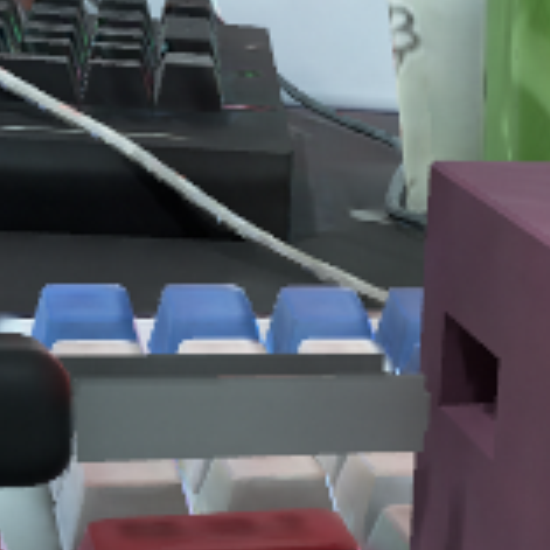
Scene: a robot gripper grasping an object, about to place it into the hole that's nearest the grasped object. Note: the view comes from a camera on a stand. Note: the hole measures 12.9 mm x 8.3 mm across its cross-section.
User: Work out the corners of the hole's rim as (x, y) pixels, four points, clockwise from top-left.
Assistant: (444, 310), (499, 358), (492, 460), (439, 406)
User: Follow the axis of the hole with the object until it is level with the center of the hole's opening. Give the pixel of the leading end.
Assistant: (459, 398)
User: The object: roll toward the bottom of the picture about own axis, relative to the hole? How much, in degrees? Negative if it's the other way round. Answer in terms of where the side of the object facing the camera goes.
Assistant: -8.1
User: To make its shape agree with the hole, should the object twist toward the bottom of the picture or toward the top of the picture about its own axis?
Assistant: down
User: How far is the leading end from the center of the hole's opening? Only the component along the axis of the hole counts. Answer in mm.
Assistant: 4 mm
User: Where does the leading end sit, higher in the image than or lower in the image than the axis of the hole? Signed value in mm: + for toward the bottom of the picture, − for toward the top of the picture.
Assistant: 1
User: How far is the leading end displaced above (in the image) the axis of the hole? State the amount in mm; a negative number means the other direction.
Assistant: -1
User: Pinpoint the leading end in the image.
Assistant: (408, 400)
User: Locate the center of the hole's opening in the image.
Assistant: (467, 383)
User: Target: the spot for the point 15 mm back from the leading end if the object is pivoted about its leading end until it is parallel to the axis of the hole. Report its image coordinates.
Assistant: (220, 409)
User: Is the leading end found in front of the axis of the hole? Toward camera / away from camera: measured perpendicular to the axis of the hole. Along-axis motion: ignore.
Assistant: no
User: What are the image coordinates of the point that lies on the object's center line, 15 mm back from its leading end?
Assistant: (221, 404)
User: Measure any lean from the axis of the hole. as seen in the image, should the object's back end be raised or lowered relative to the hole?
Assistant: it should be lowered.
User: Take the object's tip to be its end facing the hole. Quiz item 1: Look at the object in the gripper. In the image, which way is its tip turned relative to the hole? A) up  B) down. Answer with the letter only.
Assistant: B
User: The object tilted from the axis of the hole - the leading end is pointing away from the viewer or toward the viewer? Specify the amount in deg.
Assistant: 0.9 degrees away
